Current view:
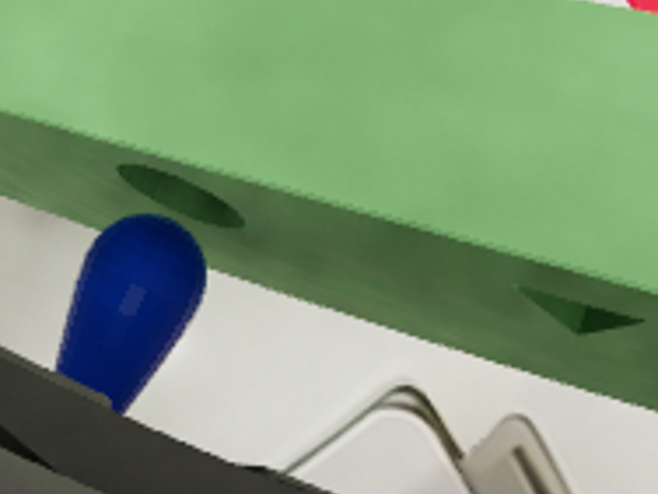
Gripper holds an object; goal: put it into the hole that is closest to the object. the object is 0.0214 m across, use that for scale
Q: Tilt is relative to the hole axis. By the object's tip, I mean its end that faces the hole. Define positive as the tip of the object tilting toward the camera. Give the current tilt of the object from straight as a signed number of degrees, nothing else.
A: 15
